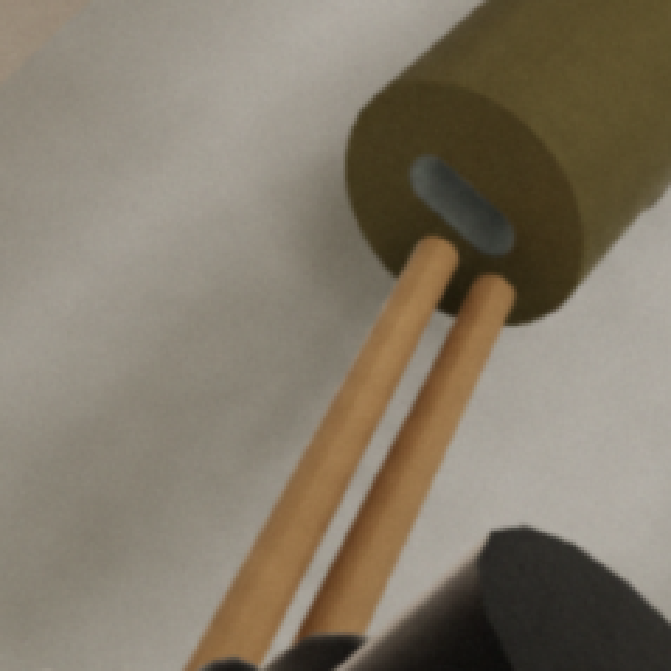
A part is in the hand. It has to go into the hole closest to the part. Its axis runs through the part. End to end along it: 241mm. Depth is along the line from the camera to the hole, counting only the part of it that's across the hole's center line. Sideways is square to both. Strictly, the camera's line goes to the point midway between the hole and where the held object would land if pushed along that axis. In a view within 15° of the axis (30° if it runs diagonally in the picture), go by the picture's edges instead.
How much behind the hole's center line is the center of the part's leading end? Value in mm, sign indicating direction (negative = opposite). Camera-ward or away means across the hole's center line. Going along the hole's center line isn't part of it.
0.4
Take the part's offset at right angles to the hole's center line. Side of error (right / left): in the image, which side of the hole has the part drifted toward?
Right
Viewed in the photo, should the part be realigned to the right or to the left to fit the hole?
Left
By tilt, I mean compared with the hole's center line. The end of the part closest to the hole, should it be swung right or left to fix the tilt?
It should be swung right.
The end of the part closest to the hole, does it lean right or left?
It leans left.
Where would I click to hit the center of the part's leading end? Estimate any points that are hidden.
(468, 267)
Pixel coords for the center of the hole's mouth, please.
(461, 206)
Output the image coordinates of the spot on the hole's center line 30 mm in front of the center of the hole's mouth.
(310, 358)
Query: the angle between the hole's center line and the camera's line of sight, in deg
43.9°
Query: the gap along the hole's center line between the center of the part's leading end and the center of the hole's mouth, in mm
5.4 mm
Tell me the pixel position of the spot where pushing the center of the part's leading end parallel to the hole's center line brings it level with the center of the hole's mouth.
(492, 241)
